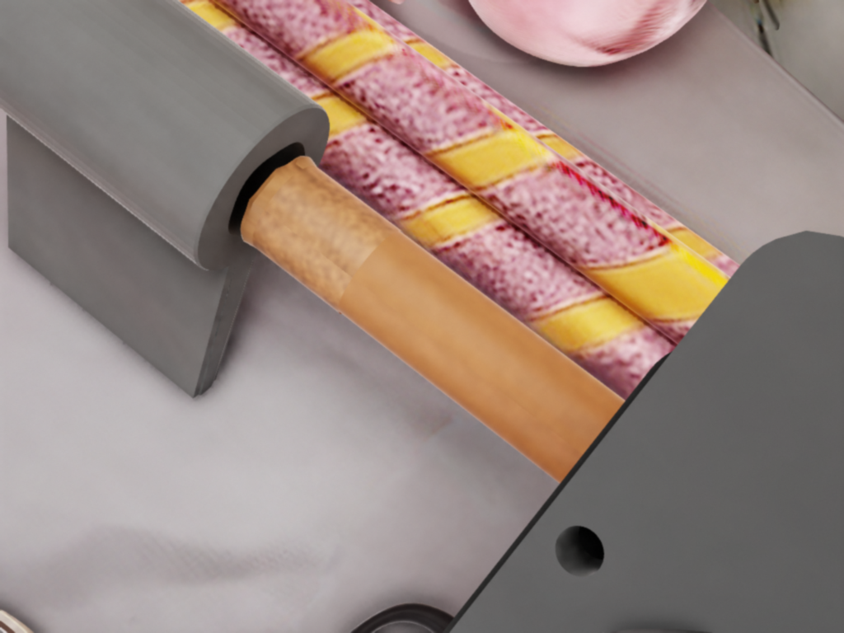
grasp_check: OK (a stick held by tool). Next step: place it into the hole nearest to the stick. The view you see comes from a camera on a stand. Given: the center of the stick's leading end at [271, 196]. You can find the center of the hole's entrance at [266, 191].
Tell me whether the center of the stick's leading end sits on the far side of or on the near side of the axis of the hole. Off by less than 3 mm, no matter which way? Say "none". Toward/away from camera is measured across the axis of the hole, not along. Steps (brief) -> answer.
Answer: Leading end at [271, 196], hole at [266, 191]
Gap along the axis ≈ 0.6 mm
Pushed straight in, it lands at [269, 194]
Its miss has a component of 4.4 px to the far side
Scale that way ≈ 1.95 px/mm
Offset = 4.4 / 1.95 = 2.3 mm
Answer: none
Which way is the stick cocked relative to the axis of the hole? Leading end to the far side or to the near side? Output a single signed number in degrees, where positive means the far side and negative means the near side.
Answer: 1
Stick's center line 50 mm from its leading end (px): [495, 367]
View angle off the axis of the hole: 70 degrees
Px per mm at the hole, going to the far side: 2.0
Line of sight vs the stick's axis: 70 degrees
